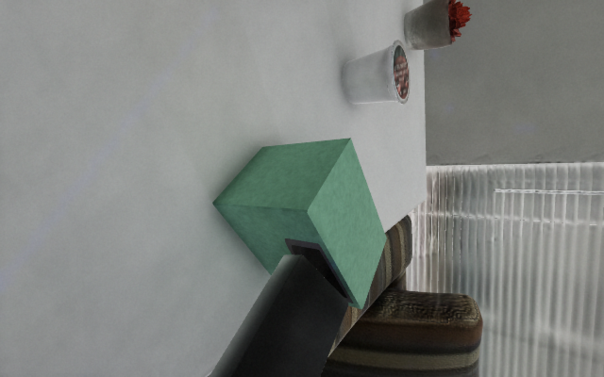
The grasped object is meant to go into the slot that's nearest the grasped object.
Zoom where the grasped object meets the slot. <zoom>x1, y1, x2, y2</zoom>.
<zoom>180, 137, 420, 377</zoom>
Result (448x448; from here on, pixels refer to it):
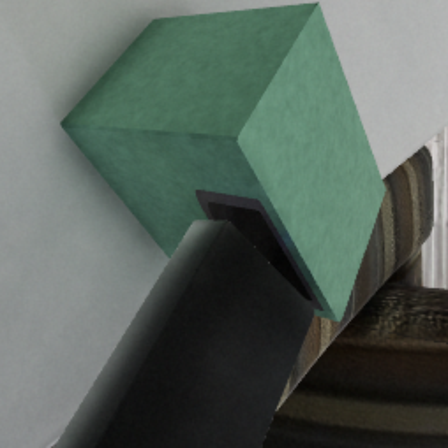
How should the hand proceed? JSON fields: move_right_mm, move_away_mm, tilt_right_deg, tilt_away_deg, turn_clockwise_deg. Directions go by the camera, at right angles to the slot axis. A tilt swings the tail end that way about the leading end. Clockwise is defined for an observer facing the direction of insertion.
{"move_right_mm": -0.1, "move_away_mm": -0.2, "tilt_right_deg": 1, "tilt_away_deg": -2, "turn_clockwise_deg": 16}
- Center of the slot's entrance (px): (259,253)
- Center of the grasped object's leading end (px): (254,264)
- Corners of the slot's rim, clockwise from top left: (200,200), (259,210), (313,301), (259,286)
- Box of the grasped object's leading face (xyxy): [196, 217, 316, 308]
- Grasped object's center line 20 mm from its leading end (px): (217,337)
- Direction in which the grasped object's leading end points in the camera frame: [0.47, -0.69, 0.55]
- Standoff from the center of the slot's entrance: 3 mm
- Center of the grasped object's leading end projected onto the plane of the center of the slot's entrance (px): (259,253)
